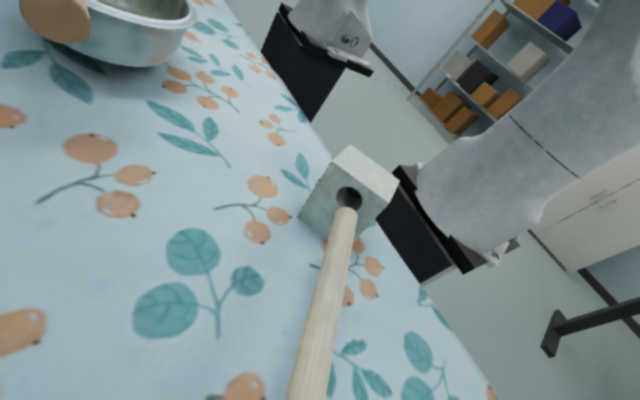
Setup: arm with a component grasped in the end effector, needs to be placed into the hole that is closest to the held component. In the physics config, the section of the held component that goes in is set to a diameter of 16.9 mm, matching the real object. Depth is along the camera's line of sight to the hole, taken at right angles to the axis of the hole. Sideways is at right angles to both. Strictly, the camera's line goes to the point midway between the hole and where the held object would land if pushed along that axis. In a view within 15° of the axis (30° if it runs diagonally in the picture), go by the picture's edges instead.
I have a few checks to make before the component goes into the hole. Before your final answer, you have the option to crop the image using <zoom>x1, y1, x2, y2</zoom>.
<zoom>270, 170, 390, 290</zoom>
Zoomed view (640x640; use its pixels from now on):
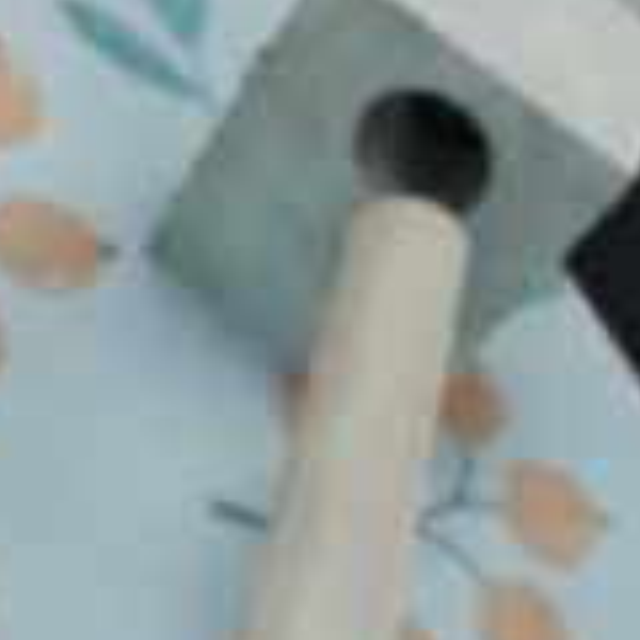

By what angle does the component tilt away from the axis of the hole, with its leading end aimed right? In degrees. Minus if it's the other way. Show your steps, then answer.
Leading end at (408, 239)
50 mm back along its center line: (346, 512)
If it were straight, that would be at (260, 450)
The difference has a component of 106.9 px right
At about 8.69 px/mm, that's 106.9 / 8.69 = 12.3 mm
Its tail end leans asin(12.3 / 50) = 14° that way, so its leading end points left
Answer: -14

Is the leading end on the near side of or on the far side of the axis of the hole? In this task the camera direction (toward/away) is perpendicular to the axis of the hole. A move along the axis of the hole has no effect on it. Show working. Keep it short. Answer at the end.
Leading end at (408, 239), hole at (420, 156)
Gap along the axis ≈ 13.8 mm
Pushed straight in, it lands at (439, 194)
Its miss has a component of 20.2 px to the far side
Scale that way ≈ 5.54 px/mm
Offset = 20.2 / 5.54 = 3.6 mm
Answer: Far side

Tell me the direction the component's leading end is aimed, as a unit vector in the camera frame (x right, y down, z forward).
[0.22, -0.59, 0.78]

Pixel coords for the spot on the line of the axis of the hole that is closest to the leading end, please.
(387, 199)

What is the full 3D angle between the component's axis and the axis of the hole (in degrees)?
14
